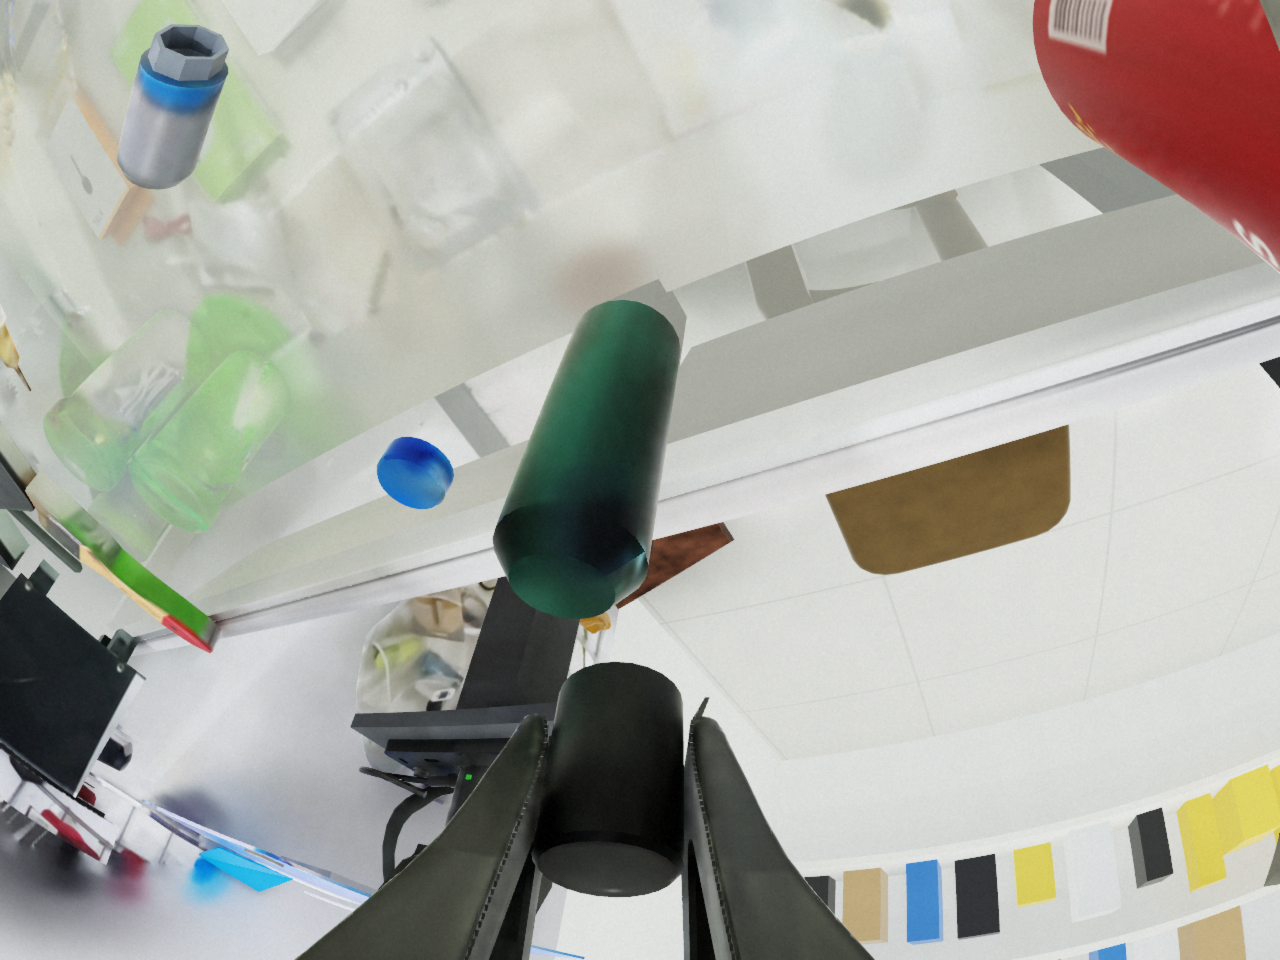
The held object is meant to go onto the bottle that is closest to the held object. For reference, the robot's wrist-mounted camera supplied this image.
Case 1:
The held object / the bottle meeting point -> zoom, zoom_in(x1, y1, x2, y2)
zoom_in(430, 450, 910, 930)
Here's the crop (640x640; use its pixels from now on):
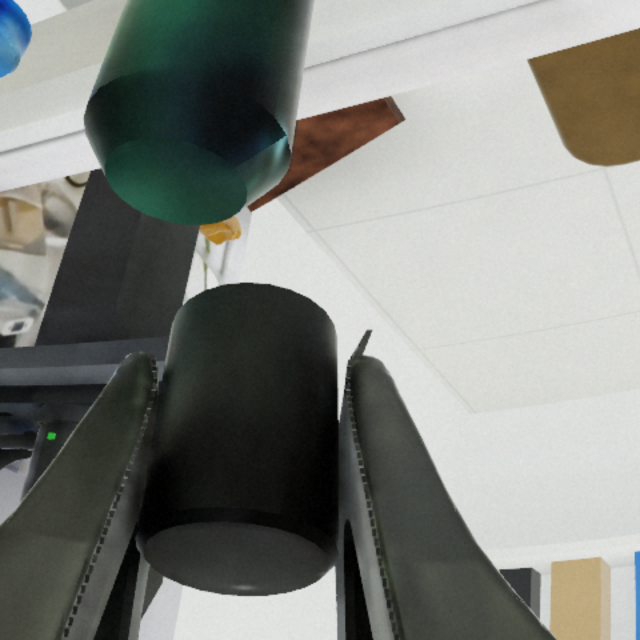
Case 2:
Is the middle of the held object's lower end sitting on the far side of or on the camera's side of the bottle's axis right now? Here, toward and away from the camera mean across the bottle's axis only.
Far side
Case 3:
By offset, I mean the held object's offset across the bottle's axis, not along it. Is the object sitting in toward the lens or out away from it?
out
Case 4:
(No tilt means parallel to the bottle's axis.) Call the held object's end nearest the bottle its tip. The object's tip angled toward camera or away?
away
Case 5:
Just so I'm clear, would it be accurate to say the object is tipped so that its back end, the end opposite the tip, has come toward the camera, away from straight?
Yes
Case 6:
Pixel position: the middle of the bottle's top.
[174, 184]
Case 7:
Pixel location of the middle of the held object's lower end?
[254, 338]
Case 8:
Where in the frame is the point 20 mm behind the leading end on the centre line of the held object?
[243, 472]
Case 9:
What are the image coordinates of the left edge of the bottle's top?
[98, 167]
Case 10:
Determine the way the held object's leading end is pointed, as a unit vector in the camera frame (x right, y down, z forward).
[0.04, -0.49, 0.87]
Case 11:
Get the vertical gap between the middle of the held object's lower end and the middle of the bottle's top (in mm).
15.9
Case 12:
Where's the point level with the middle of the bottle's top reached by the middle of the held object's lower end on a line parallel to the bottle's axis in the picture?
[271, 235]
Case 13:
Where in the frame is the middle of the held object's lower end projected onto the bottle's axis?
[147, 290]
